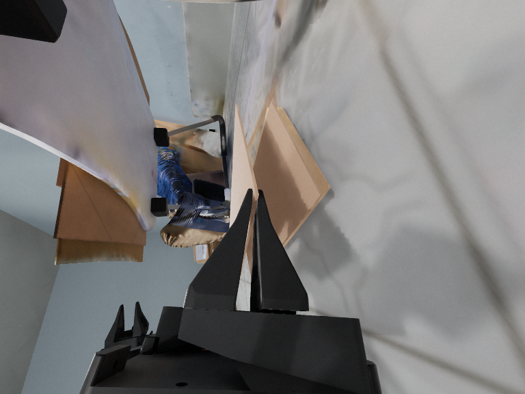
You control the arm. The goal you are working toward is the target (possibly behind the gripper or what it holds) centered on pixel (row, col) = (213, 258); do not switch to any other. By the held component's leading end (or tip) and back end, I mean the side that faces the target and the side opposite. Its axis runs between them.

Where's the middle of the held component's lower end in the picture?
[236, 220]

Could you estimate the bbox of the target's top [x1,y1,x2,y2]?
[240, 102, 306, 279]

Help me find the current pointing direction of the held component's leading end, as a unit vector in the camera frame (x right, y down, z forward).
[0.97, -0.04, 0.24]

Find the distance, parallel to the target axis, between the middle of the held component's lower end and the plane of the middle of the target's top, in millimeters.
32.9 mm

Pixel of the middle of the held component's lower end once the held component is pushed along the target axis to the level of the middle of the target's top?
[259, 218]

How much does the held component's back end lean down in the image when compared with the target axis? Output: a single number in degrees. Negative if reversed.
-1

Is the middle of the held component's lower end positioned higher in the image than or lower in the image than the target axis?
lower

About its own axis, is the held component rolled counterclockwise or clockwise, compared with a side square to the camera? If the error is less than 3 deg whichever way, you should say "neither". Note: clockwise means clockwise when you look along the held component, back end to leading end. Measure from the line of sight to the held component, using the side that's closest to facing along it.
counterclockwise

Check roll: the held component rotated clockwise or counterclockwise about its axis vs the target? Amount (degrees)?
4 deg counterclockwise
